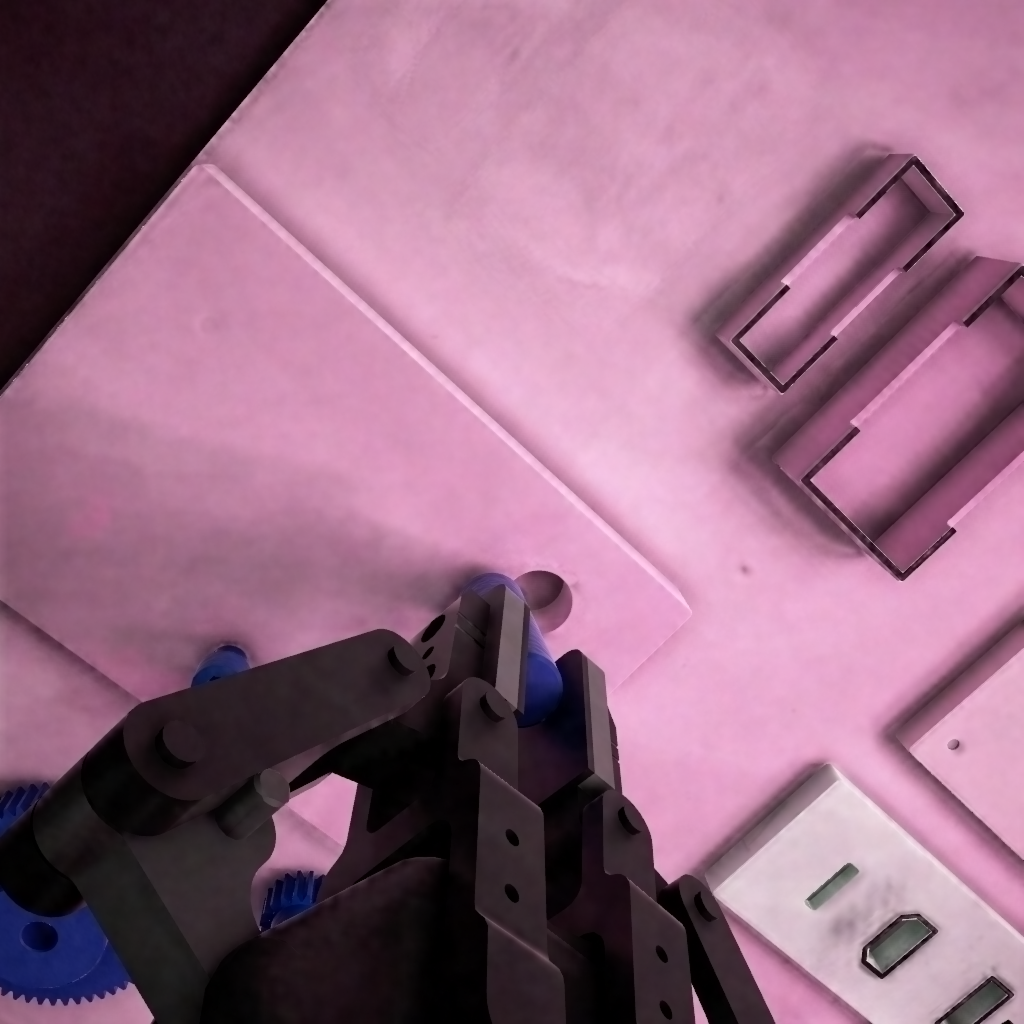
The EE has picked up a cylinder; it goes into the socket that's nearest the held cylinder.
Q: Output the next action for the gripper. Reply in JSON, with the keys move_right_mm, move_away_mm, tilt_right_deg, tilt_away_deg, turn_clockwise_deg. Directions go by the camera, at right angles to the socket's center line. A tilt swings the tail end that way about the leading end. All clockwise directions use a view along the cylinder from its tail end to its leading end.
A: {"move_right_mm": 10.9, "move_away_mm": 4.3, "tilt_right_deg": -4, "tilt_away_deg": 2, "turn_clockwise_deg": 0}

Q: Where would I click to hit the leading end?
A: (490, 603)

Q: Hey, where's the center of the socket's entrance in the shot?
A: (537, 603)

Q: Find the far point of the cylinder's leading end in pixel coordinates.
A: (497, 633)

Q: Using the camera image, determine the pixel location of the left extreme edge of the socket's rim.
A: (504, 610)

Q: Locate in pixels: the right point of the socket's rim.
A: (571, 595)

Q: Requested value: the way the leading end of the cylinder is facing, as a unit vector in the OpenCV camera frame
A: [-0.14, -0.26, 0.96]

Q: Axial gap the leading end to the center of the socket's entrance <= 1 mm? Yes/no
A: No

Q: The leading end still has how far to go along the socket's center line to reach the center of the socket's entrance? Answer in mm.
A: 4 mm

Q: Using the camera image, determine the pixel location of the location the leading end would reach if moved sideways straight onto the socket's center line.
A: (539, 609)

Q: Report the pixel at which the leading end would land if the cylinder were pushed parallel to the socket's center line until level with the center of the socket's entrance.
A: (489, 596)
